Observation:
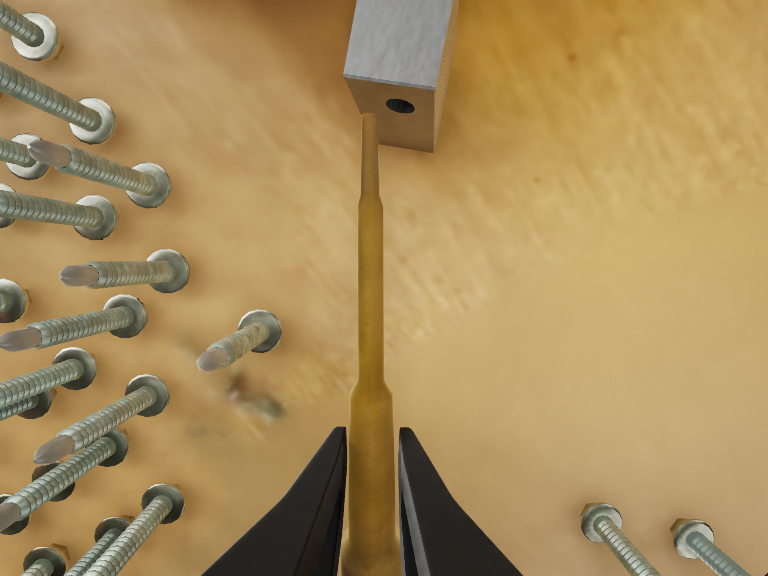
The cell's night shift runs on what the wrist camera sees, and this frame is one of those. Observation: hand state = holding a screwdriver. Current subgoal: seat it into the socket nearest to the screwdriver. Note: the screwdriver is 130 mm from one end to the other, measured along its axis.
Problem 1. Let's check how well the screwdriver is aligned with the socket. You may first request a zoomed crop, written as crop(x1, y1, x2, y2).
crop(240, 20, 500, 280)
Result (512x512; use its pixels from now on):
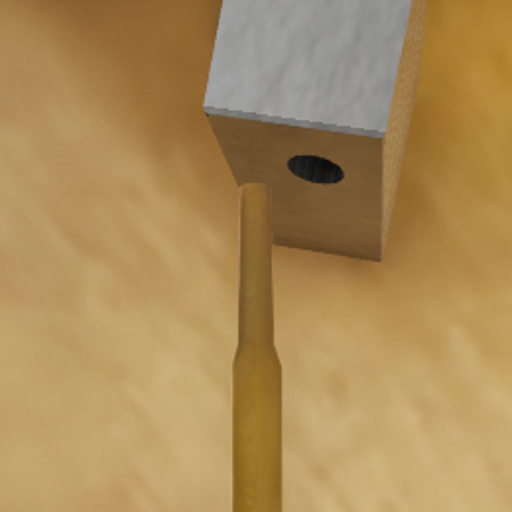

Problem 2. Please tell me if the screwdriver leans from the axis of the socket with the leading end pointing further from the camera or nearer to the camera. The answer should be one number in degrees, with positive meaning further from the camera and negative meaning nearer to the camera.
-5

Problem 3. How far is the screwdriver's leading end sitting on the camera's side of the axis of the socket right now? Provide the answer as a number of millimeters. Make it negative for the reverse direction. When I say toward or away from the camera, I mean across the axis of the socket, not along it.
5.3

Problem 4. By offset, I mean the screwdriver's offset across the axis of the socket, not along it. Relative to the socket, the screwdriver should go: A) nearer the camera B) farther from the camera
B

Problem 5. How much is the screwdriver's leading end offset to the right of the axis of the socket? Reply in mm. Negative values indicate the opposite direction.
-6.4

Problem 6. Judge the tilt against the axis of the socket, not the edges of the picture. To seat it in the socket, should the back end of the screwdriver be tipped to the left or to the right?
left

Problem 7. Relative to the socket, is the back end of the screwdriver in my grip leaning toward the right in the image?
Yes

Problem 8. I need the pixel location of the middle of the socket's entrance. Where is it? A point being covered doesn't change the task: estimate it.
(315, 170)

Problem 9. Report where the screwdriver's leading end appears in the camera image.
(255, 187)

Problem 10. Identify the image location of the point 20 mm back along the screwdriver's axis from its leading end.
(256, 371)

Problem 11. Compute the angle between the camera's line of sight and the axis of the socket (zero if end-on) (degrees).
68

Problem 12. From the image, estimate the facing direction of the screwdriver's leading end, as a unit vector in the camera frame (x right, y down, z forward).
[0.00, -0.98, -0.18]

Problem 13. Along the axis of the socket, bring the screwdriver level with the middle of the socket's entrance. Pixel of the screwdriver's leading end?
(264, 137)

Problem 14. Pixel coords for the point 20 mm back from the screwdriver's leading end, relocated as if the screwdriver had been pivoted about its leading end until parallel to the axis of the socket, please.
(220, 366)
